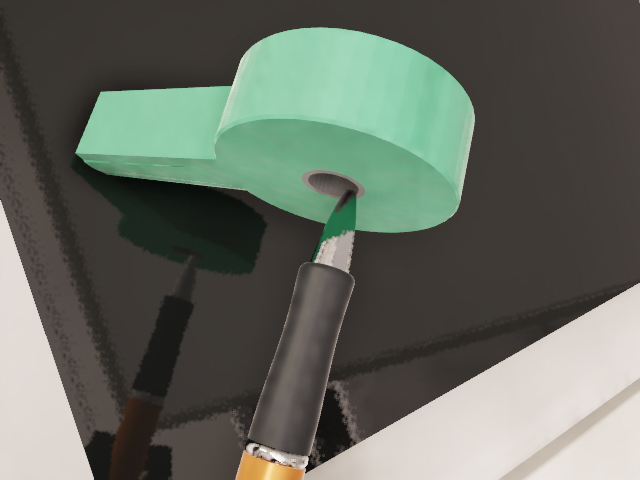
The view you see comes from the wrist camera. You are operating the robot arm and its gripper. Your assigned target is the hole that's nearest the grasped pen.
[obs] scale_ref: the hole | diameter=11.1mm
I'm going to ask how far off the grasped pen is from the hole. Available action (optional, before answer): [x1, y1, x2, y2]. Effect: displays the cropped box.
[250, 150, 460, 360]
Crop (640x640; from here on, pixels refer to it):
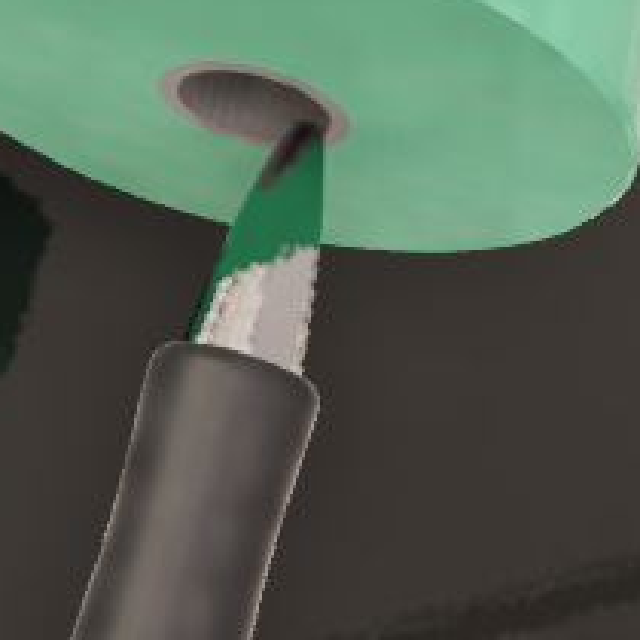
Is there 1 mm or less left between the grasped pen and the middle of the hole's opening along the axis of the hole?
yes
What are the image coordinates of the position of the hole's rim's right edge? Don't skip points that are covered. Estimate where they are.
(331, 127)
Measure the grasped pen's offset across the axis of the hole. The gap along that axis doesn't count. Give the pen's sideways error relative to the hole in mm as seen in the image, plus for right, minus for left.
+4.0 mm
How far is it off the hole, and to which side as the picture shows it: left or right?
4.0 mm to the right
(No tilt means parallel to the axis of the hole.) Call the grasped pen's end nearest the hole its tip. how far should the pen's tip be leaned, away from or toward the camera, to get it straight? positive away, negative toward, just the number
+2°
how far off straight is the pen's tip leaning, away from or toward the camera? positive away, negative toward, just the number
-2°
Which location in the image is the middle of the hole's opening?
(253, 107)
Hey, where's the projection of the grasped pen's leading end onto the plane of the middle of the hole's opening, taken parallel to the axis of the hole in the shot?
(308, 123)
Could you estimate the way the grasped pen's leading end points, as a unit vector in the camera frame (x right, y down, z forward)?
[0.27, -0.93, 0.26]
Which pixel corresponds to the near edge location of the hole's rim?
(260, 76)
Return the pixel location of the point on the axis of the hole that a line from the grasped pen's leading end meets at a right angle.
(252, 111)
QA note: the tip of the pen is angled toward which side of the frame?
Right
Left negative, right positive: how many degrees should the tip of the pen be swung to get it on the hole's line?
-2°
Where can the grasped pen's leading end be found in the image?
(307, 127)
